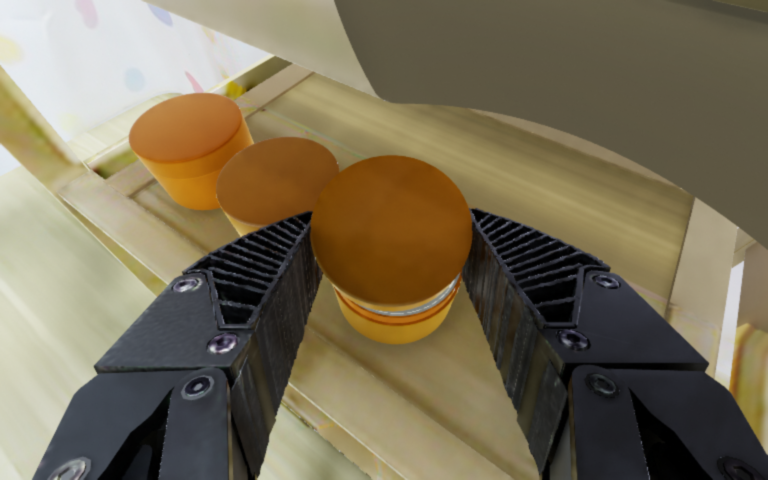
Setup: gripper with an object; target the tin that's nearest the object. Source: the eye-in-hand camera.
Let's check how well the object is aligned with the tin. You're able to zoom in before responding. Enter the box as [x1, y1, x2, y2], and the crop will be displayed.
[250, 120, 490, 360]
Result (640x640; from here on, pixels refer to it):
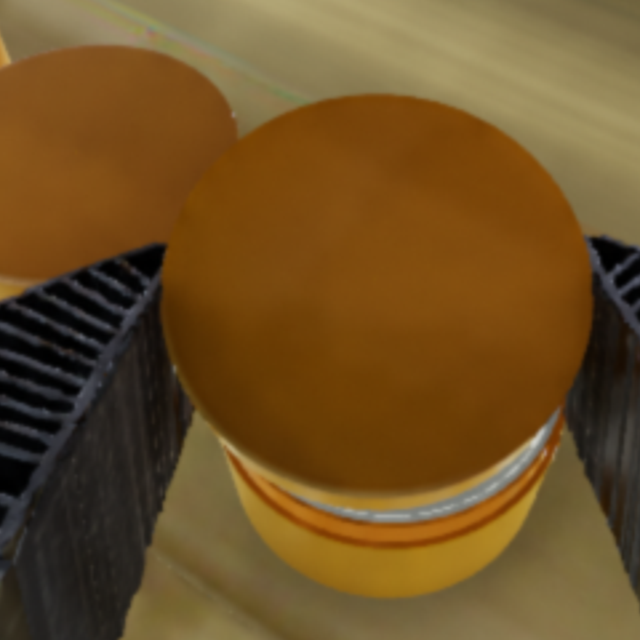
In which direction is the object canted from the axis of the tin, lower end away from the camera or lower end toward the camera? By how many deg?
Away, 15 degrees
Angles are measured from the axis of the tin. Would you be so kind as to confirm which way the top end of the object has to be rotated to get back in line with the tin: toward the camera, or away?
Away
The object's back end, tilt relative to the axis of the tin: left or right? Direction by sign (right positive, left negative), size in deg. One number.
0
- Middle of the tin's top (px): [389, 354]
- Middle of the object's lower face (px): [375, 310]
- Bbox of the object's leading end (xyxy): [177, 136, 574, 511]
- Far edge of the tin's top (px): [393, 218]
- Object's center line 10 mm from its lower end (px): [375, 281]
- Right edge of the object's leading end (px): [575, 315]
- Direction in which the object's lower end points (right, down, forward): [0.02, 0.33, 0.94]
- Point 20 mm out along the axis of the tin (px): [393, 269]
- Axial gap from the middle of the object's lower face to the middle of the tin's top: 11.1 mm
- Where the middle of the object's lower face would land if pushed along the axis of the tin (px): [374, 354]
